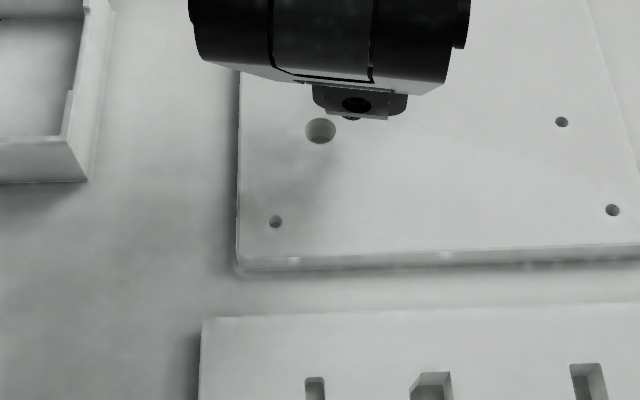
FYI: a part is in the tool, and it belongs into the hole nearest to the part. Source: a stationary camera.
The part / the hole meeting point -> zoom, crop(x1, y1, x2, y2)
crop(270, 50, 430, 210)
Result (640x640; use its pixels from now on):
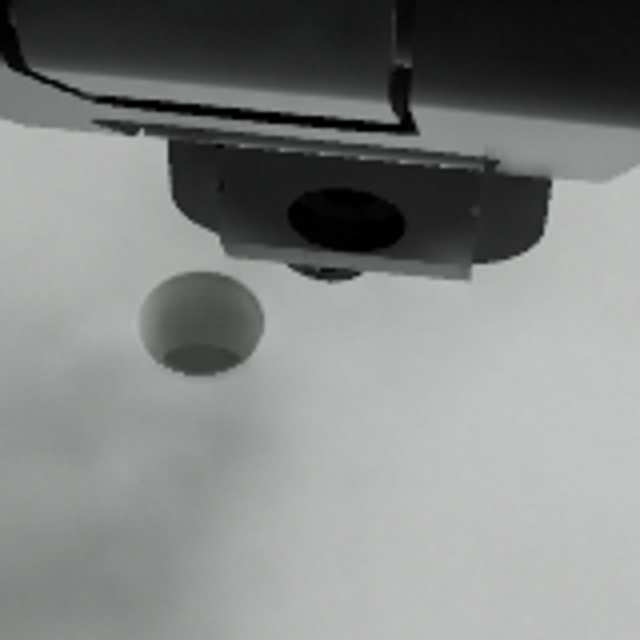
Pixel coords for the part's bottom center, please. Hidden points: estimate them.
(327, 233)
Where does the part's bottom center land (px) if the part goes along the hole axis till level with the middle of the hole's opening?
(321, 338)
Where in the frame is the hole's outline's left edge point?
(137, 320)
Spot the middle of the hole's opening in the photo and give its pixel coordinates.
(200, 322)
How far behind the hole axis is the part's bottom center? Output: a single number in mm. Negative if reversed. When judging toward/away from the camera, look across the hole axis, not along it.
-1.1
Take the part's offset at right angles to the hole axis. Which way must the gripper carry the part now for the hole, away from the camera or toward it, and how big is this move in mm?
Away from the camera, 1.1 mm.
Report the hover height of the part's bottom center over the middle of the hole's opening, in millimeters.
12.2
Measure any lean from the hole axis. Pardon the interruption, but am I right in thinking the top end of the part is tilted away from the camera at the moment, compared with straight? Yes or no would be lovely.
No
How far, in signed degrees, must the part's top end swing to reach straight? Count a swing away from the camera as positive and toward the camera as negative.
+7°
